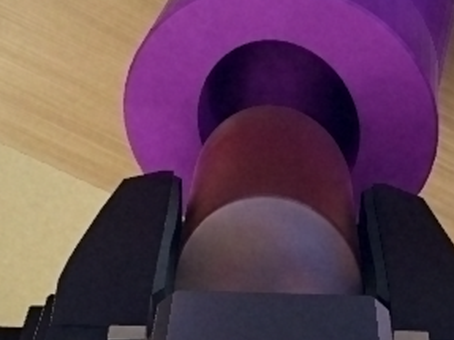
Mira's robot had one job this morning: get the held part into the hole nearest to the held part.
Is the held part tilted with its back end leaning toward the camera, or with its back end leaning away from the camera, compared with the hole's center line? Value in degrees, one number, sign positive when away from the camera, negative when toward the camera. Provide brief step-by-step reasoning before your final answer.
If it were straight, the held part would be seen about 36° from end-on
It's seen about 28° from end-on
Its back end leans 36 - 28 = 8° toward the camera, so its leading end points away from the camera
=> -8
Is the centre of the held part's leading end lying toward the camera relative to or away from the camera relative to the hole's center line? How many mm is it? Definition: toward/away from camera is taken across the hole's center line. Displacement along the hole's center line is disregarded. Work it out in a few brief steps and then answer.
Leading end at (273, 193), hole at (278, 130)
Gap along the axis ≈ 4.9 mm
Pushed straight in, it lands at (276, 181)
Its miss has a component of 49.5 px away from the camera
Scale that way ≈ 3.8 px/mm
Offset = 49.5 / 3.8 = 13.0 mm
=> away, 13.0 mm
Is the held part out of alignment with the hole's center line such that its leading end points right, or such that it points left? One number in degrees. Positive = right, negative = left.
-6
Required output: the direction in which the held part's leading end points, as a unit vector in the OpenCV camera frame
[-0.03, -0.40, 0.92]
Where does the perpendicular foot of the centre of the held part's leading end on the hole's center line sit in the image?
(274, 142)
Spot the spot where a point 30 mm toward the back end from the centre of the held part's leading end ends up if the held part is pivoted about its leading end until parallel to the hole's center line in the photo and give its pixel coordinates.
(248, 285)
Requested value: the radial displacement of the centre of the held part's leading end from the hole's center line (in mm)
13.3 mm
